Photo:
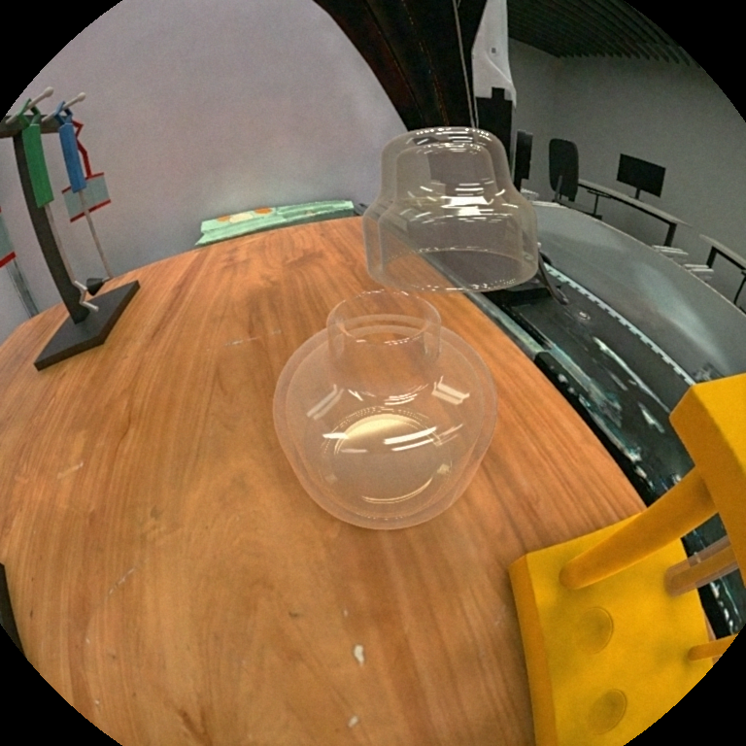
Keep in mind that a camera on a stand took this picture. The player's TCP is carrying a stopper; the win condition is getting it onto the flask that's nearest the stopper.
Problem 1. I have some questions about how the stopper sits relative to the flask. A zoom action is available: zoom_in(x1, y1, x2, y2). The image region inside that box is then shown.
zoom_in(190, 0, 620, 430)
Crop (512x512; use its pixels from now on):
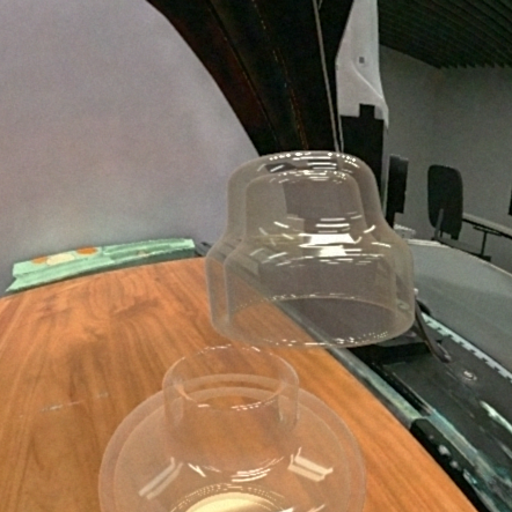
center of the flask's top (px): [230, 372]
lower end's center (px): [312, 316]
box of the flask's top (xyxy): [165, 342, 296, 412]
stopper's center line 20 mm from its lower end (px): [304, 213]
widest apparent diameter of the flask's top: 131 px
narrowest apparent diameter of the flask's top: 69 px
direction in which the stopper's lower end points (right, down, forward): [0.14, 0.82, 0.55]
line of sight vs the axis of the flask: 59°
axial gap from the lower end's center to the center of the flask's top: 0.0154 m
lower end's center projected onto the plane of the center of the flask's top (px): [305, 382]
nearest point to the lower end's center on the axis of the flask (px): [228, 307]

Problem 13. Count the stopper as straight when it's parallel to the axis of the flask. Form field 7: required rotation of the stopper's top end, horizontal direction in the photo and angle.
Right, 7°

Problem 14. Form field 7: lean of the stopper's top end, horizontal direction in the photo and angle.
Left, 7°

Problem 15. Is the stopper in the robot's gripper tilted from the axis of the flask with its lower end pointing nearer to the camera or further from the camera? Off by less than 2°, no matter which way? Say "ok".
nearer

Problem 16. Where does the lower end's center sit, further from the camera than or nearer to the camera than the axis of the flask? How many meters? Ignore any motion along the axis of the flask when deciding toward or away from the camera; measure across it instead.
0.0027 m nearer
